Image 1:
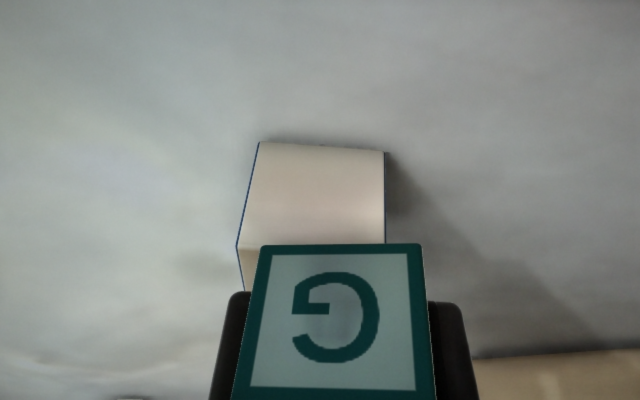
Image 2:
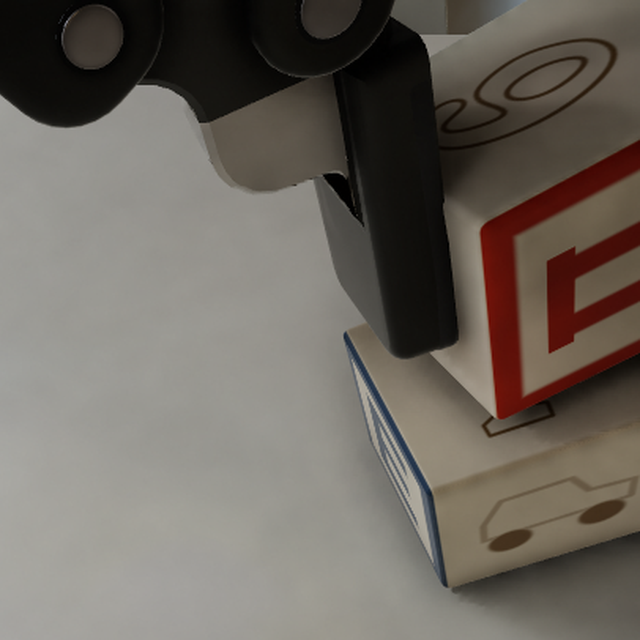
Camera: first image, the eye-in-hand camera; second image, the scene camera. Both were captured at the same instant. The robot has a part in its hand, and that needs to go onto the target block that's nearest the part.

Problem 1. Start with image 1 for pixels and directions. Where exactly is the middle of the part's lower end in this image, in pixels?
(345, 287)
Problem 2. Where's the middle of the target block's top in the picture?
(309, 289)
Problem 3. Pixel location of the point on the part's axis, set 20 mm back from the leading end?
(341, 382)
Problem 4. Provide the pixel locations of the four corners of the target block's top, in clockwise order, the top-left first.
(233, 246), (388, 259), (370, 324), (246, 313)
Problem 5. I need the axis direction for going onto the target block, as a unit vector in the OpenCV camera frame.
[0.08, -0.78, 0.62]
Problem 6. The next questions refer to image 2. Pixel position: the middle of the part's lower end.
(538, 295)
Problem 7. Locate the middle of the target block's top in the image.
(498, 360)
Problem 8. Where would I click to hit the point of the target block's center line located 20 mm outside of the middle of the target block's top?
(495, 249)
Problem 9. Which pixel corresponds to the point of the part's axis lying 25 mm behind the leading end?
(532, 127)
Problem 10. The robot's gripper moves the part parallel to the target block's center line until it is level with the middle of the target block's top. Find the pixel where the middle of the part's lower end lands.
(537, 305)
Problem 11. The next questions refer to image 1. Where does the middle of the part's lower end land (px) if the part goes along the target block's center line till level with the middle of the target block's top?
(345, 279)
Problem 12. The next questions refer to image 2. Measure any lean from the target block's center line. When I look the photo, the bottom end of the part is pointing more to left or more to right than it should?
right
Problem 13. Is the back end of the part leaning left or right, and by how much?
Left, 2°
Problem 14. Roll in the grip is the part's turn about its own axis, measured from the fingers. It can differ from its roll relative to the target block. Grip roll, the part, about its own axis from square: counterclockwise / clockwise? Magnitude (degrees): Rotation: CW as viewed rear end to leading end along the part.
Counterclockwise, 8 deg
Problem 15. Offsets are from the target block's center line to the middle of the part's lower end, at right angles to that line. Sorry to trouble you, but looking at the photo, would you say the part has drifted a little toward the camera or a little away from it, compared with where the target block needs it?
away
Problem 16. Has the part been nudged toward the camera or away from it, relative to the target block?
Away from it
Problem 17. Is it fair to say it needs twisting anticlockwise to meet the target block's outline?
No
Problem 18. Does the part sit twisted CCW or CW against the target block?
It sits twisted 9° CCW.
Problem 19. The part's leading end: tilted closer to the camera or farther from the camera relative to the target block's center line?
Closer
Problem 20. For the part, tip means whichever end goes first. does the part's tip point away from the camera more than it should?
no
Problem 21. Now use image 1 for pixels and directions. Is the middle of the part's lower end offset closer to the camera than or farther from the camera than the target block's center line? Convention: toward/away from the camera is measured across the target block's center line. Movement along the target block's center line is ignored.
Closer
